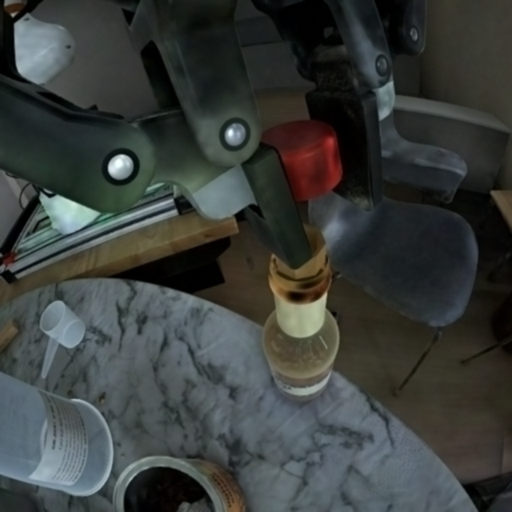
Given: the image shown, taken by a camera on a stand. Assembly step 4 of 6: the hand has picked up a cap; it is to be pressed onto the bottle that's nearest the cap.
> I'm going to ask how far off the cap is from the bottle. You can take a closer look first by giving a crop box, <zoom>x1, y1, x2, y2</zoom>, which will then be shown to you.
<zoom>230, 130, 410, 310</zoom>
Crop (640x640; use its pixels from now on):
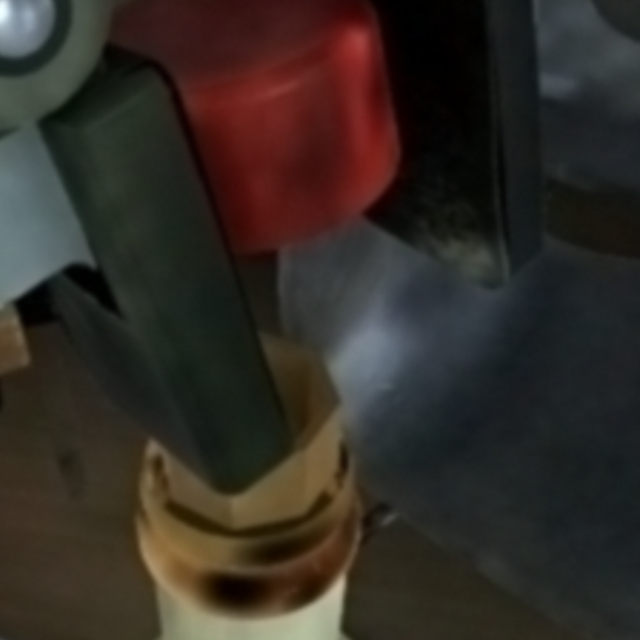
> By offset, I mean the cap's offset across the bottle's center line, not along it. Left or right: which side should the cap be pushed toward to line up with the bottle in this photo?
left
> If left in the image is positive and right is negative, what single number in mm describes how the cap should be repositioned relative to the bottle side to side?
+2.2 mm
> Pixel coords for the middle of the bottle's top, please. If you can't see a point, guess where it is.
[244, 393]
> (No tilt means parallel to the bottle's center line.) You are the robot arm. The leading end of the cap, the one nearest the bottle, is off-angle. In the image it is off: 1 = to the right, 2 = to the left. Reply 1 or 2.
1
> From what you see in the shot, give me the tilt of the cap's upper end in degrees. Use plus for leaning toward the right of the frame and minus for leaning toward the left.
-9.2°
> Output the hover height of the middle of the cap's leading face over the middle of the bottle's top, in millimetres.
26.6 mm
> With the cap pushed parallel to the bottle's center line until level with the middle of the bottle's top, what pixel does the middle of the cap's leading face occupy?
[265, 391]
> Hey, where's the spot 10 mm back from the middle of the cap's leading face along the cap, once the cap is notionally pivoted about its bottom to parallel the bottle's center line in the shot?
[245, 58]
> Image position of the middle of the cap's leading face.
[253, 166]
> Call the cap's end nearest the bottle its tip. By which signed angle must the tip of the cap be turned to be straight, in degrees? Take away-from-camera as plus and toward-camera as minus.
-1.7°
